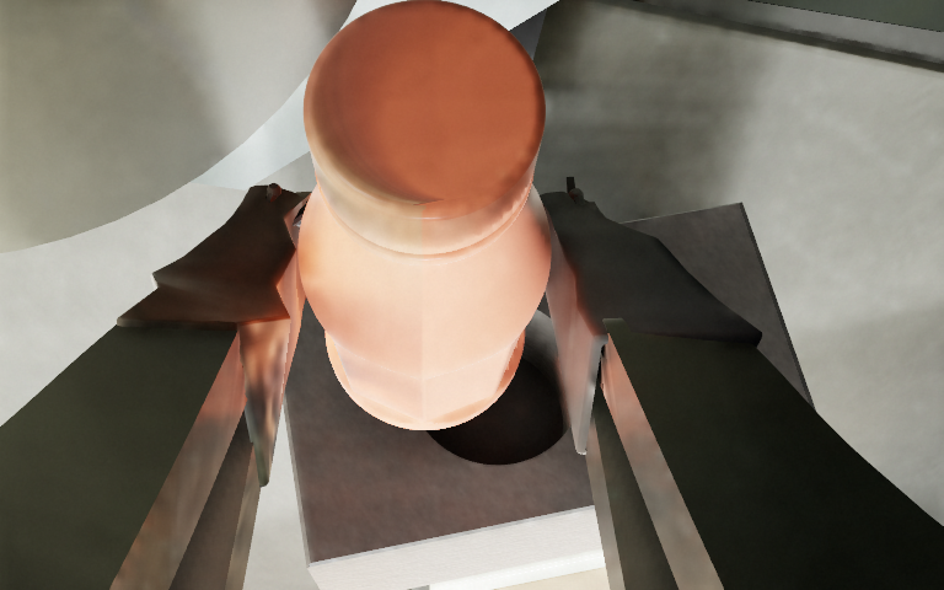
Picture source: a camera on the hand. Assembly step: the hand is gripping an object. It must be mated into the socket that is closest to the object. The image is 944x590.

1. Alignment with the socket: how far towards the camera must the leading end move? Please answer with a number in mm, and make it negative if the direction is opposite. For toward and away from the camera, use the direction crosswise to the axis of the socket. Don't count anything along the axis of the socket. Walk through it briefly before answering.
Leading end at x=425, y=335, socket at x=495, y=378
Gap along the axis ≈ 22.9 mm
Pushed straight in, it lands at x=424, y=384
Its miss has a component of 14.2 px towards the camera
Scale that way ≈ 5.57 px/mm
Offset = 14.2 / 5.57 = 2.5 mm
Answer: -2.5
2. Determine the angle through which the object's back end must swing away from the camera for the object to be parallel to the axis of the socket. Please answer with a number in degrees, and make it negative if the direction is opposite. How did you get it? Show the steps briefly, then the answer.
If it were straight, the object would be seen about 21° from end-on
It's seen about 14° from end-on
Its back end leans 21 - 14 = 7° towards the camera, so its leading end points away from the camera
Answer: +7
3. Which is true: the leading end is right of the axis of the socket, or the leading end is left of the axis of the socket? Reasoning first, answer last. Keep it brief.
Leading end at x=425, y=335, socket at x=495, y=378
Gap along the axis ≈ 22.9 mm
Pushed straight in, it lands at x=424, y=384
Its miss has a component of 70.0 px left
Scale that way ≈ 5.87 px/mm
Offset = 70.0 / 5.87 = 11.9 mm
Answer: Left
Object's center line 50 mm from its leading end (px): x=423, y=217
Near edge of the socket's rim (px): x=485, y=464
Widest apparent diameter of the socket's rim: 175 px
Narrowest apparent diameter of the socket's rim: 165 px
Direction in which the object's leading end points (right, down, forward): [-0.04, 0.28, 0.96]
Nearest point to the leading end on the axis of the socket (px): x=506, y=329
